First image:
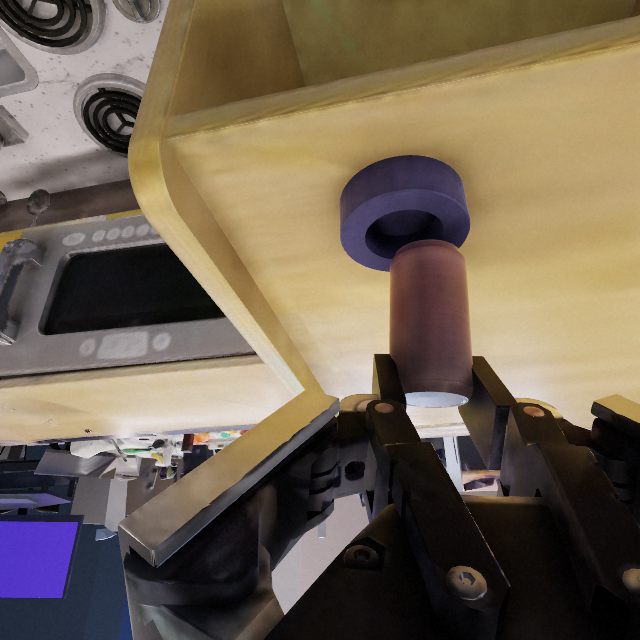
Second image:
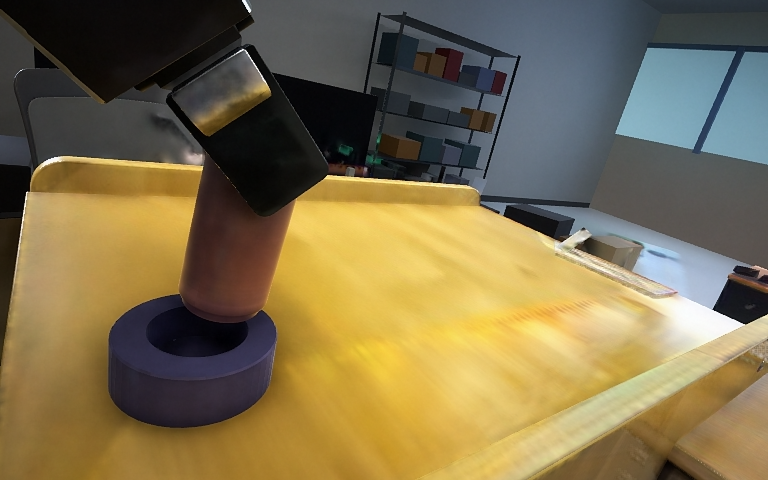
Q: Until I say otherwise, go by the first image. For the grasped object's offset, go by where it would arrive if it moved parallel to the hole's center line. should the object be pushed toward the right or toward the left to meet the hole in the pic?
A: toward the left

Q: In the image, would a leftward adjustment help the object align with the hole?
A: Yes

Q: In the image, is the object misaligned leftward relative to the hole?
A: No

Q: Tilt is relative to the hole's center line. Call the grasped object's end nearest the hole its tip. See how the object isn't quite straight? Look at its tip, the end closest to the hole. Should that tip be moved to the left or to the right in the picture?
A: Left

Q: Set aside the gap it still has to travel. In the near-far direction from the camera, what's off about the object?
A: It's too far from the camera.

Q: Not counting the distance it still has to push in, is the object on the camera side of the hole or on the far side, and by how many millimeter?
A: On the far side, 9 mm.

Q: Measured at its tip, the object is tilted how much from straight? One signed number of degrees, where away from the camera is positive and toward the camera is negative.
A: -5°
